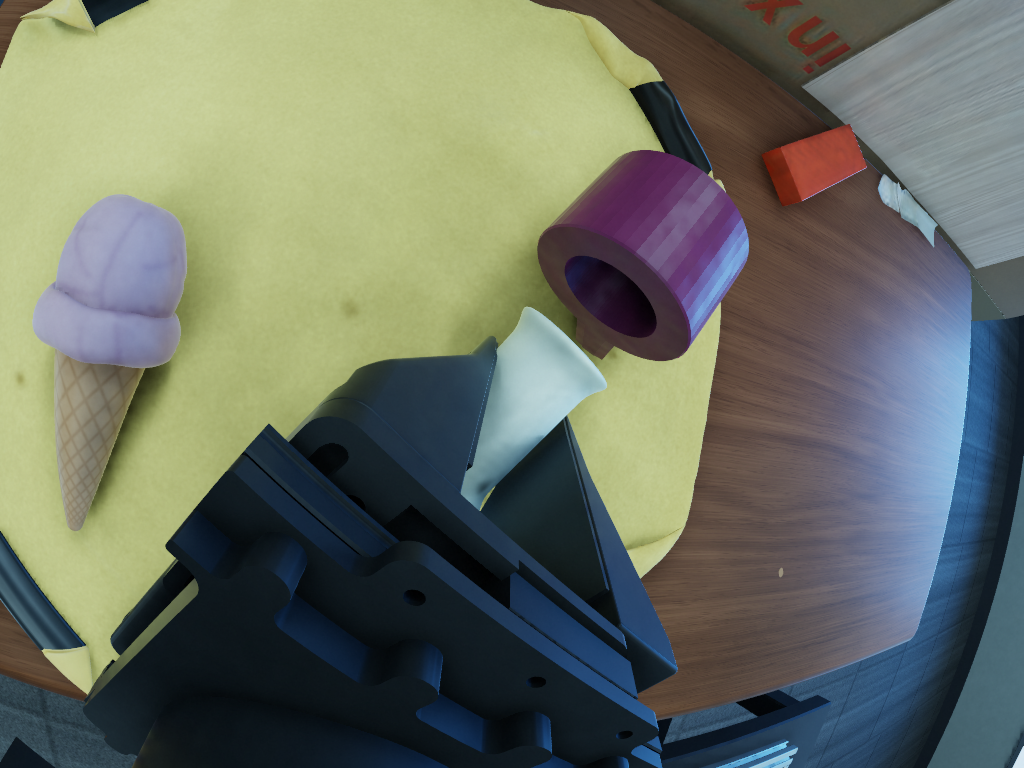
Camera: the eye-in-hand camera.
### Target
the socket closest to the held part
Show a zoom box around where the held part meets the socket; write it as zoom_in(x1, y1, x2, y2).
zoom_in(420, 230, 740, 550)
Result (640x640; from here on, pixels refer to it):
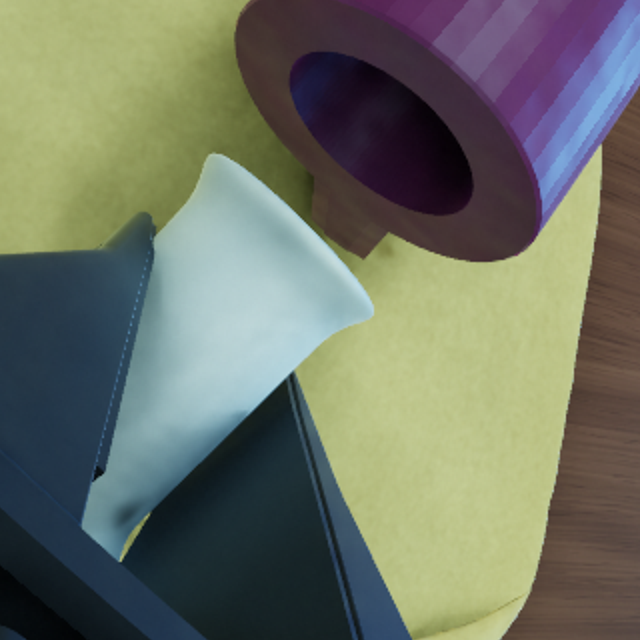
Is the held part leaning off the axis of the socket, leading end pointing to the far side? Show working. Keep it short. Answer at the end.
If it were straight, the held part would be seen about 69° from end-on
It's seen about 83° from end-on
Its tail end leans 83 - 69 = 14° to the far side, so its leading end points to the near side
Answer: No
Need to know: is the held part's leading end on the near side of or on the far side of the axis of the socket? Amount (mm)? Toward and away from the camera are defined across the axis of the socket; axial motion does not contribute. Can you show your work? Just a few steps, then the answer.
Leading end at (295,231), socket at (378,136)
Gap along the axis ≈ 18.5 mm
Pushed straight in, it lands at (375,134)
Its miss has a component of 0.7 px to the far side
Scale that way ≈ 3.37 px/mm
Offset = 0.7 / 3.37 = 0.2 mm
Answer: 0.2 mm to the far side
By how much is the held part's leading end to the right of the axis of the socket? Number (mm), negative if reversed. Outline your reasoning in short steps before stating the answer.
Leading end at (295,231), socket at (378,136)
Gap along the axis ≈ 18.5 mm
Pushed straight in, it lands at (375,134)
Its miss has a component of 3.4 px left
Scale that way ≈ 7.32 px/mm
Offset = 3.4 / 7.32 = 0.5 mm
Answer: -0.5
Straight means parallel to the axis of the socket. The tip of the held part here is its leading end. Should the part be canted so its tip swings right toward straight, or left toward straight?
Left
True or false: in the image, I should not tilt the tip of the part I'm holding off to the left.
False
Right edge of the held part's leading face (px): (376,311)
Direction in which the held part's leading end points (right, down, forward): [0.70, -0.71, -0.01]
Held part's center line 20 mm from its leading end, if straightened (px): (199,345)
